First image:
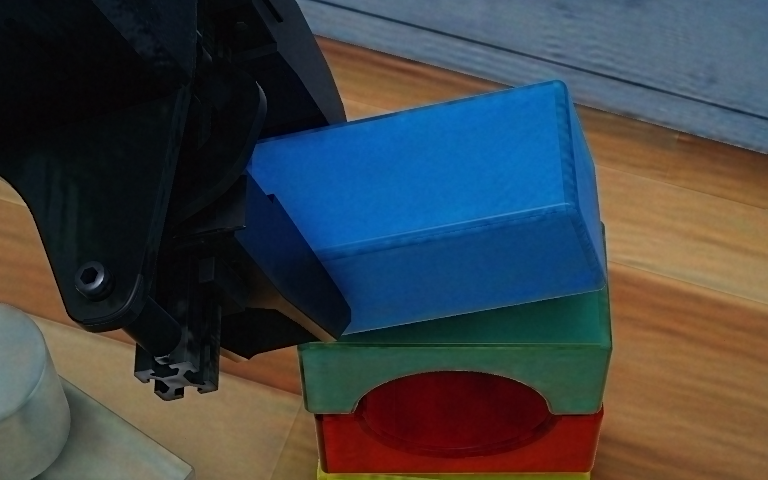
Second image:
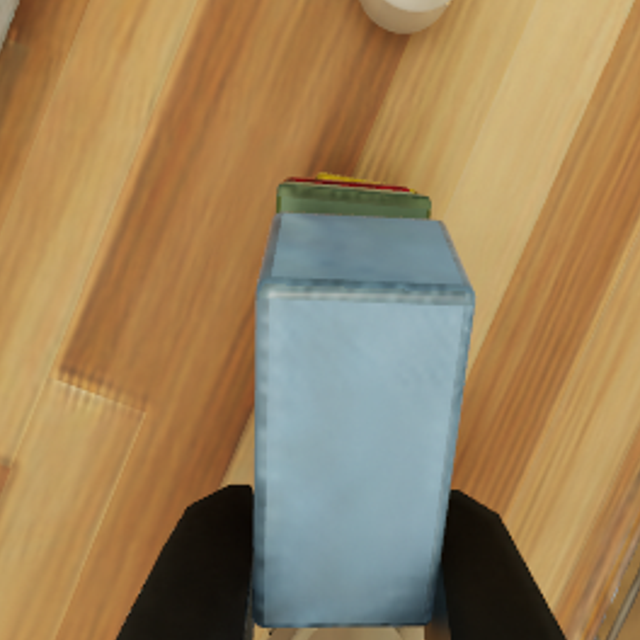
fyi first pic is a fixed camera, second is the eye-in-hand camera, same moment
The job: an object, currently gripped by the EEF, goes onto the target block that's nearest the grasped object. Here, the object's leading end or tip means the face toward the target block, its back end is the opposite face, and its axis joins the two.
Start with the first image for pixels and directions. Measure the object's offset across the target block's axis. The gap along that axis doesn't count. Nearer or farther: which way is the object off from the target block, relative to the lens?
Nearer

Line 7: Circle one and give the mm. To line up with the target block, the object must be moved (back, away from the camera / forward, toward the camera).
Back, away from the camera, 1.0 mm

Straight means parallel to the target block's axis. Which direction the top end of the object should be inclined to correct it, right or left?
It should be inclined to the right.

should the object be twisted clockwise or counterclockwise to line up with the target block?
clockwise

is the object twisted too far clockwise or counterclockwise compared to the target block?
counterclockwise

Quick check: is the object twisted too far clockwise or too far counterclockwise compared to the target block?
counterclockwise

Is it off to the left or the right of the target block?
left

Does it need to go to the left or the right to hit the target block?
right

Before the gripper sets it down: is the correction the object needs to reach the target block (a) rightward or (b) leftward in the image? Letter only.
a
